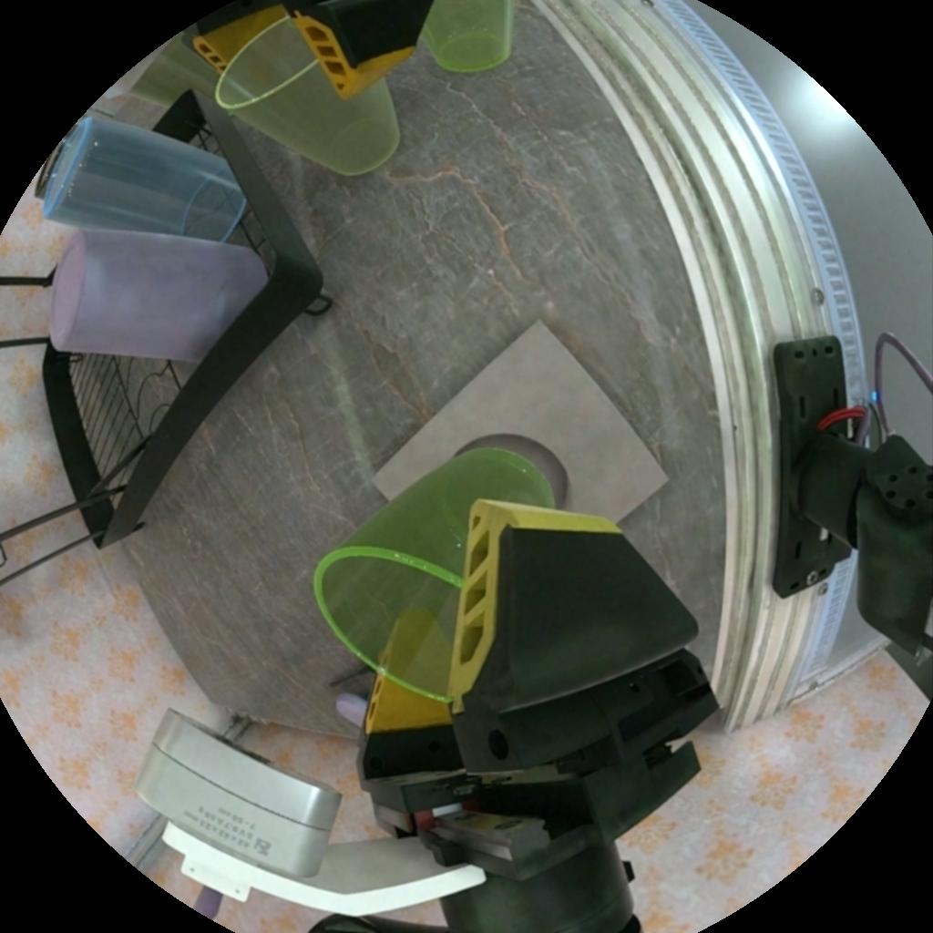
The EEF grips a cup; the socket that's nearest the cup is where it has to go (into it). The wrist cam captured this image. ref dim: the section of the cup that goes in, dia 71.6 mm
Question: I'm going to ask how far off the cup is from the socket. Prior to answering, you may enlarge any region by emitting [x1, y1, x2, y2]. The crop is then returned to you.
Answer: [300, 310, 690, 700]
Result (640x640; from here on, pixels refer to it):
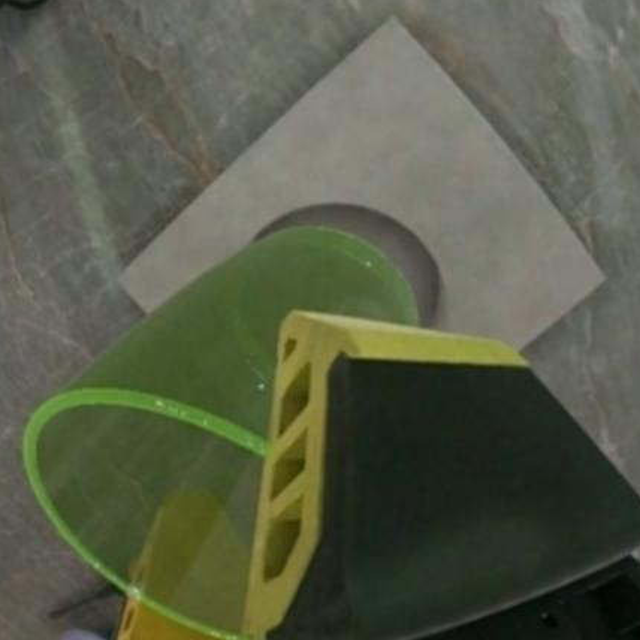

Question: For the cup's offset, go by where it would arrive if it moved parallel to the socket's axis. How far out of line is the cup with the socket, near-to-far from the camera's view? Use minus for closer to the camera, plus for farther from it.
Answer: -2.2 mm

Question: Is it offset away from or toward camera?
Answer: Toward

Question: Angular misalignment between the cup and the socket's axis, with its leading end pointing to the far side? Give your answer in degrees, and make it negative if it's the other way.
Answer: -16

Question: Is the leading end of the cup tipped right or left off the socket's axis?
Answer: Right

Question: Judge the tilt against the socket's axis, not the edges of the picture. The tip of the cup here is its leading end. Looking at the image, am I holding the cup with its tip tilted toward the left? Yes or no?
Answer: No

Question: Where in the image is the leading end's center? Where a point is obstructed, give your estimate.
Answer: x=321, y=314

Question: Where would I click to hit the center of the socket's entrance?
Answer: x=335, y=314

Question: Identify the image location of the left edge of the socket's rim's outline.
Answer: x=226, y=289

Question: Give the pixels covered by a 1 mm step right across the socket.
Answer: 3.0

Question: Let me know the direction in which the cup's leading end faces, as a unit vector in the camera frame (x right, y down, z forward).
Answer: [0.35, -0.45, 0.82]

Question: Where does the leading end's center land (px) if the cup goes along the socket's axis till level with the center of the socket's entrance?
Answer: x=324, y=305

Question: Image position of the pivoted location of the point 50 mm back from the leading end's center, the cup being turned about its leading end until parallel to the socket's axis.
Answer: x=302, y=386

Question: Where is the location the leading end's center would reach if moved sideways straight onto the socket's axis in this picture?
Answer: x=333, y=324
